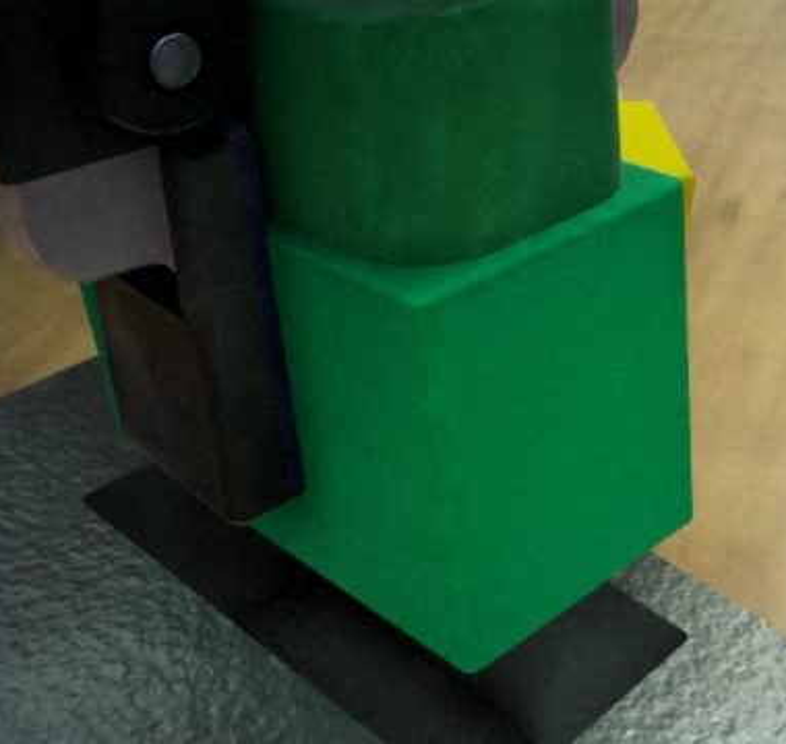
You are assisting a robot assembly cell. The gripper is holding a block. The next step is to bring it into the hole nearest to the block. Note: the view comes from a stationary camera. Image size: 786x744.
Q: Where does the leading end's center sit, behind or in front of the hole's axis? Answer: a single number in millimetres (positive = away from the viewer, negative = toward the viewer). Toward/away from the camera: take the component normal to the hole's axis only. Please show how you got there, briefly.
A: Leading end at [390, 475], hole at [377, 565]
Gap along the axis ≈ 9.6 mm
Pushed straight in, it lands at [390, 539]
Its miss has a component of 26.4 px away from the viewer
Scale that way ≈ 6.0 px/mm
Offset = 26.4 / 6.0 = 4.4 mm
Answer: 4.4
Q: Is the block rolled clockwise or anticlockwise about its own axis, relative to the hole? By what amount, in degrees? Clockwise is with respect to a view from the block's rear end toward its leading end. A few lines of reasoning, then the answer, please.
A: Across its leading end, its midline runs from [271, 541] to [495, 416]
Matched to the hole, that would run from [277, 545] to [488, 413]
So it's rolled about 4° clockwise
Answer: clockwise, 4 degrees
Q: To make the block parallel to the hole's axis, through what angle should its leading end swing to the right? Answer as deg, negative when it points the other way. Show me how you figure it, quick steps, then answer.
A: Leading end at [390, 475]
50 mm back along its center line: [317, 30]
If it were straight, that would be at [388, 47]
The difference has a component of 72.2 px to the left
At about 11.18 px/mm, that's 72.2 / 11.18 = 6.5 mm
Its rear end leans asin(6.5 / 50) = 7° that way, so its leading end points to the right
Answer: -7
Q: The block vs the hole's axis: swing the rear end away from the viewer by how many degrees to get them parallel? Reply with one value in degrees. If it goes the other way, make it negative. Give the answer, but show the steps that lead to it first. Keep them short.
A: If it were straight, the block would be seen about 50° from end-on
It's seen about 57° from end-on
Its rear end leans 57 - 50 = 7° away from the viewer, so its leading end points toward the viewer
Answer: -7
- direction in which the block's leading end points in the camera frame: [0.04, 0.86, 0.50]
